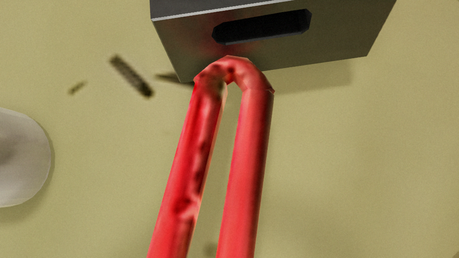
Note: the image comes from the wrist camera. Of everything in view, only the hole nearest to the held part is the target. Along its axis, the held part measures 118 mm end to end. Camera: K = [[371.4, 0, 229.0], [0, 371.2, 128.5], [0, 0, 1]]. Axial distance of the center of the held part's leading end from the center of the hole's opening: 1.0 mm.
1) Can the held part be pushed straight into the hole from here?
Not yet. Tilt the held part's tail end 17° right and 4° to the far side, pivoting on its leading end. Shift the held part 6.9 mm right and 10.8 mm to the near side. Then guide it straight in.

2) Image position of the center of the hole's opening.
[260, 28]

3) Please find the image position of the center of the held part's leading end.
[238, 58]

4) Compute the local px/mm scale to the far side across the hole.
2.3

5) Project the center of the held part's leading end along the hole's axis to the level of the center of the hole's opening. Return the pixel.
[237, 55]

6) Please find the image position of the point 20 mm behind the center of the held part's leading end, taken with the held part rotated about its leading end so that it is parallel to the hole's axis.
[248, 127]

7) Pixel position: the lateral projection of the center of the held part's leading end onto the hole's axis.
[261, 31]

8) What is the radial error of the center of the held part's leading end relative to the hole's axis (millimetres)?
12.8
